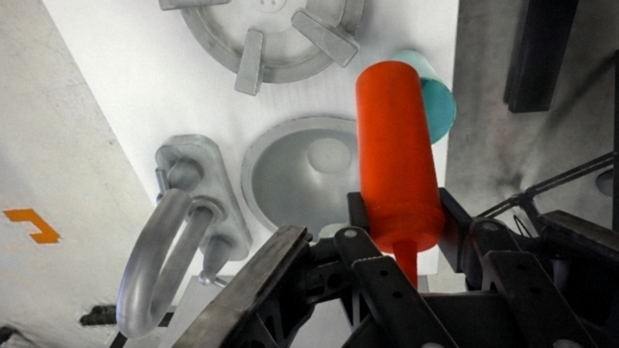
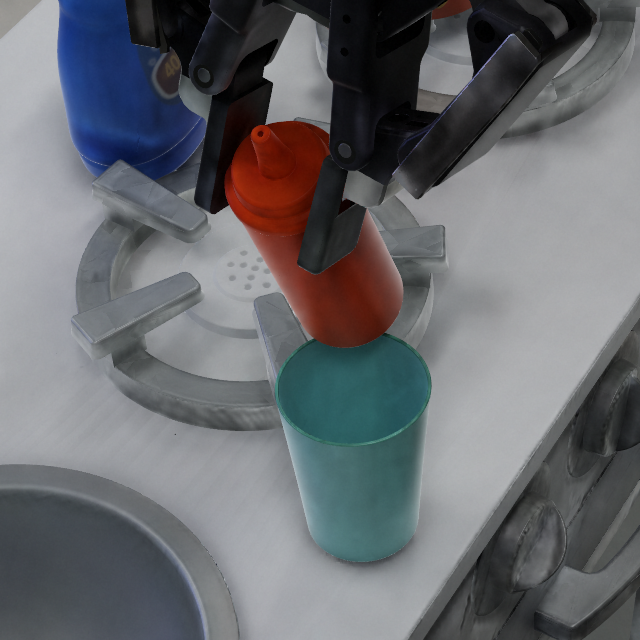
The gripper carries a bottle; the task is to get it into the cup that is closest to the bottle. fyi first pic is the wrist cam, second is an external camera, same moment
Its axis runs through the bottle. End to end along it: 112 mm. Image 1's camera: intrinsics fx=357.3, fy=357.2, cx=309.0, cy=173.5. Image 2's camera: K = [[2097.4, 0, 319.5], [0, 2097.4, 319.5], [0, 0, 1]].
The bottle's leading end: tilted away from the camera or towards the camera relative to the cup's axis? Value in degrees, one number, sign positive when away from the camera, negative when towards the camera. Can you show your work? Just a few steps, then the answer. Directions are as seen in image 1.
Leading end at (386, 84)
50 mm back along its center line: (395, 159)
If it were straight, that would be at (392, 129)
The difference has a component of 33.6 px away from the camera
At about 1.84 px/mm, that's 33.6 / 1.84 = 18.3 mm
Its rear end leans asin(18.3 / 50) = 21° that way, so its leading end points towards the camera
Answer: -21

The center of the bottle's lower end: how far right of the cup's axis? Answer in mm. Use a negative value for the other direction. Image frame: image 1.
-11.5

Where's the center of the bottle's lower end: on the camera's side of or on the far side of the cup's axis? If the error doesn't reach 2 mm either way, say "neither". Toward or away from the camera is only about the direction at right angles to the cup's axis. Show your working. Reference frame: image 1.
Image 1: leading end at (386, 84), cup at (413, 116)
Image 2: leading end at (350, 298), cup at (353, 385)
Let g be the gap along the axis, d the offset away from image 1's camera, and s the offset to the right in image 1
s ≈ -11.5 mm
In image 1 it looks -20.6 mm out along the axis: 0.48 g + 0.88 d + 0.05 s = -20.6
In image 2 it looks 27.7 mm out along the axis: 0.66 g - 0.68 d - 0.32 s = 27.7
Solving: g = 8.3 mm, d = -27.3 mm
Answer: Camera's side
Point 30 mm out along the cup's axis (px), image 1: (419, 142)
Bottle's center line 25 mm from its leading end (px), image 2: (332, 265)
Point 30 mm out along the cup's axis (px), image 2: (348, 319)
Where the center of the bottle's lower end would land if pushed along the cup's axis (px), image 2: (351, 316)
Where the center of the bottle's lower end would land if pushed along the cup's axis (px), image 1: (386, 78)

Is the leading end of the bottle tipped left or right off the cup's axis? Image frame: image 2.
Right
